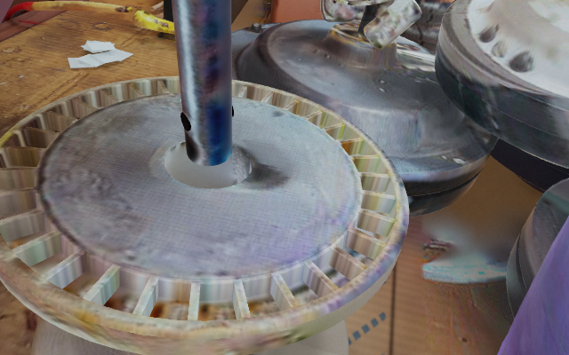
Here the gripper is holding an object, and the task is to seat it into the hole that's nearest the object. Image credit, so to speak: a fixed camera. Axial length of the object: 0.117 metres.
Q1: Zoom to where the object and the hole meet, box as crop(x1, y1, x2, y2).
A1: crop(160, 0, 390, 230)
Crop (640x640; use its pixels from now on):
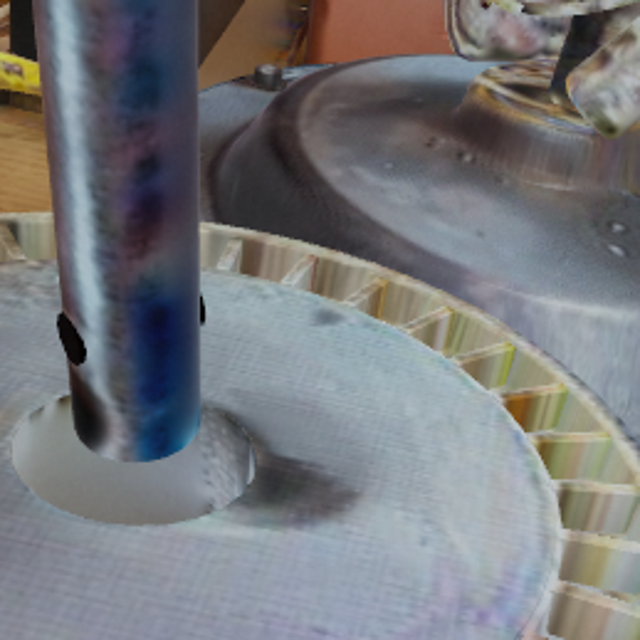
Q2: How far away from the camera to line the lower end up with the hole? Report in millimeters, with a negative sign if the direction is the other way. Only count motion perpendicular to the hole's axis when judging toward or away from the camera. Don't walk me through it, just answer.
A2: 0
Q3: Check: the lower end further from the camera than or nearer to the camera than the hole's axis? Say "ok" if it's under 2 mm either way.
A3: ok
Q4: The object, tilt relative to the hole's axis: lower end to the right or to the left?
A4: right
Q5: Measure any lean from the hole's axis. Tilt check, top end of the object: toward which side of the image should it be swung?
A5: Right
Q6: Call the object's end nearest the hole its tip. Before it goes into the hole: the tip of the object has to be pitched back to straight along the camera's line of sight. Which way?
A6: Toward the lens
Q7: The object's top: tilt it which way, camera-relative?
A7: Away from the camera.
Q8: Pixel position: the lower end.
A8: (137, 421)
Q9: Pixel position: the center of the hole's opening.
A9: (135, 451)
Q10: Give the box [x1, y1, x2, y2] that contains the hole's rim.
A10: [10, 386, 256, 525]
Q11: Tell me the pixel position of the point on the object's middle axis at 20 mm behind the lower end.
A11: (129, 271)
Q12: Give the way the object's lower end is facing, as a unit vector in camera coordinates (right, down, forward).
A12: [-0.07, 0.71, 0.70]
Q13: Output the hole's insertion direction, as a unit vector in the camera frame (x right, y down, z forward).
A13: [-0.14, 0.80, 0.58]
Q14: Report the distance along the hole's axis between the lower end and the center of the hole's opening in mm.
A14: 4 mm
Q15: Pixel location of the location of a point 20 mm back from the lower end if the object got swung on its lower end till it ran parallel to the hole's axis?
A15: (146, 257)
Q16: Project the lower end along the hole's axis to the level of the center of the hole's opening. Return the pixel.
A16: (135, 453)
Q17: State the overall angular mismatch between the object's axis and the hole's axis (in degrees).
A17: 10
